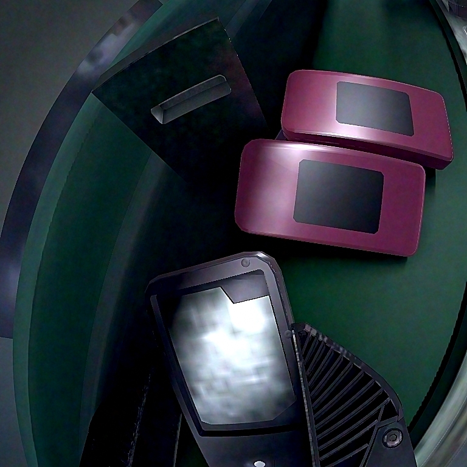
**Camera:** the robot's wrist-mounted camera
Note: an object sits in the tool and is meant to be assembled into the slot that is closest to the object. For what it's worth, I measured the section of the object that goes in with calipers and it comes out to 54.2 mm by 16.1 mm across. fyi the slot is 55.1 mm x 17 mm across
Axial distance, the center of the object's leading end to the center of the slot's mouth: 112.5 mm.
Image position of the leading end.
(203, 263)
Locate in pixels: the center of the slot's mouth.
(189, 100)
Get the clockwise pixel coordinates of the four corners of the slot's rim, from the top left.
(148, 110), (222, 73), (232, 92), (162, 125)
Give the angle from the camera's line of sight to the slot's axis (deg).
33
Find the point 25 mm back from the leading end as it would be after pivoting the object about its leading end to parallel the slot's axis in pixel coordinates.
(211, 330)
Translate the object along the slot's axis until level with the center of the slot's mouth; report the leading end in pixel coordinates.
(190, 94)
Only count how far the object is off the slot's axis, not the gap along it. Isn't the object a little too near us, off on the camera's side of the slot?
Yes
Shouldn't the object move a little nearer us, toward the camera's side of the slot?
No
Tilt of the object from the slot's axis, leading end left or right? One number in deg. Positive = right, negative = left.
-8
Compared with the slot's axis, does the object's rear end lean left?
No
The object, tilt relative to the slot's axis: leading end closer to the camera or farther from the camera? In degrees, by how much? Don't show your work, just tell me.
15° closer
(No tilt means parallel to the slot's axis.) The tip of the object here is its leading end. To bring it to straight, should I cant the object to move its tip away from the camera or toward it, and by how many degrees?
Tip away from the camera, 15°
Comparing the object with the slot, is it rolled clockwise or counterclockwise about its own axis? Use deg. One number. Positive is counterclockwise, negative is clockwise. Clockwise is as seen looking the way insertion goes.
-5
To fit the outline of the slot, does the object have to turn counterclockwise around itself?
Yes
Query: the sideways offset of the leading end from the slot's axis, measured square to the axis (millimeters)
4
